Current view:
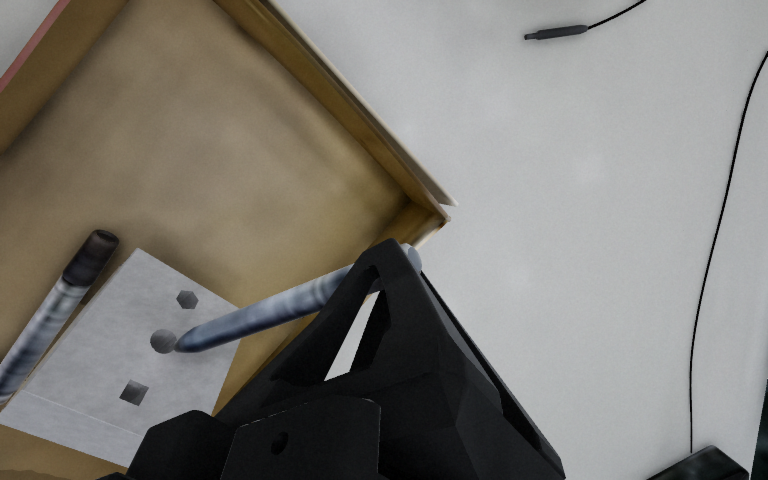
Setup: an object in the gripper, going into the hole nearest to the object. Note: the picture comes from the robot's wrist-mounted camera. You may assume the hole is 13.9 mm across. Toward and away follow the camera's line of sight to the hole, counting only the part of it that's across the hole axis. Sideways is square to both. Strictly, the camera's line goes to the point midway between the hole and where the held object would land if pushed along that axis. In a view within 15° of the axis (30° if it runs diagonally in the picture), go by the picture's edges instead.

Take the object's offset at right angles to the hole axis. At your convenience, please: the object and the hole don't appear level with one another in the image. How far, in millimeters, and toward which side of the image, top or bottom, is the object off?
Toward the bottom, 7 mm
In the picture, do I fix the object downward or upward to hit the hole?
Fix it upward in the picture.
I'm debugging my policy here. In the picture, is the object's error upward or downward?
Downward
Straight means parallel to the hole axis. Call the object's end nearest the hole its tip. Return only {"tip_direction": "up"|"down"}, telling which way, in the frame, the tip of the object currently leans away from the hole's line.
{"tip_direction": "up"}
